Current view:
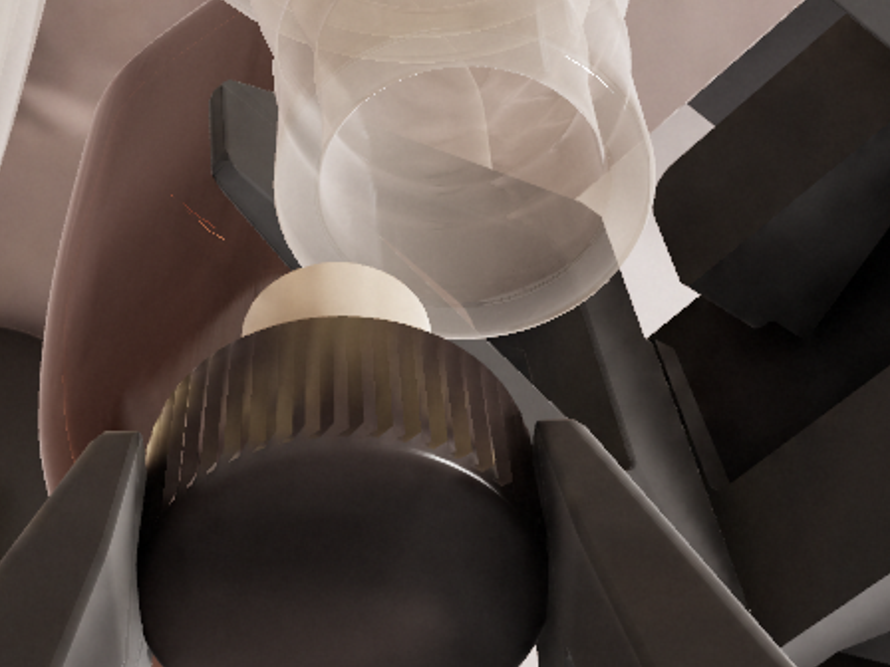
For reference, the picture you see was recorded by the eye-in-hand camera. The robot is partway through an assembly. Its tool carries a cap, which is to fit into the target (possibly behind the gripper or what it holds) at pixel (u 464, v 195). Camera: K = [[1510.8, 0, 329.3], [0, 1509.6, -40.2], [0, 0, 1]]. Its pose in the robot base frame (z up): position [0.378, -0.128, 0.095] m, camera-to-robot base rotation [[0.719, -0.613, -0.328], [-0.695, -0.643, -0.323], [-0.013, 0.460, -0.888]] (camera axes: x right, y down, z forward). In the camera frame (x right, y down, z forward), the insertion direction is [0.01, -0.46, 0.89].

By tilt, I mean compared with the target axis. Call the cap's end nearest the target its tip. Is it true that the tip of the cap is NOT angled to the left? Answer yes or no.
no
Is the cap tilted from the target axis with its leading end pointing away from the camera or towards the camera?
Away
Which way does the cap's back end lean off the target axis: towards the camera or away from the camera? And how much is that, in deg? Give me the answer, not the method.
2 degrees towards
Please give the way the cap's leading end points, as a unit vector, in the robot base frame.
[-0.04, 0.00, -1.00]
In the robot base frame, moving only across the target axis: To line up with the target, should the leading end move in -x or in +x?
+x
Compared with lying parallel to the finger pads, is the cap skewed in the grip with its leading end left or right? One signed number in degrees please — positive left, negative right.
0
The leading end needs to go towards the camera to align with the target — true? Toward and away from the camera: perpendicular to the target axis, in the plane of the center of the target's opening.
Yes
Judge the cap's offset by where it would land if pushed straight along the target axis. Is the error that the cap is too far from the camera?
Yes
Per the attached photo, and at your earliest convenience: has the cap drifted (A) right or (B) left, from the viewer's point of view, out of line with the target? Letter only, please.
B
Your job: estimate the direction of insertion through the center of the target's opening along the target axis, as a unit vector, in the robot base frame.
[0.00, 0.00, -1.00]
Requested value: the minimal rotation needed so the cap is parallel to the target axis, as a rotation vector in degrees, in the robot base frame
[0, -2, 0]
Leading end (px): (336,331)
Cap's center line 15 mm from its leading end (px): (339,465)
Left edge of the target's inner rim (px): (317,200)
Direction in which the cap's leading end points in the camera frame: [-0.01, -0.43, 0.90]
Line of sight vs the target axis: 36 degrees
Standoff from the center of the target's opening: 1 mm
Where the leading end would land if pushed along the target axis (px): (336,323)
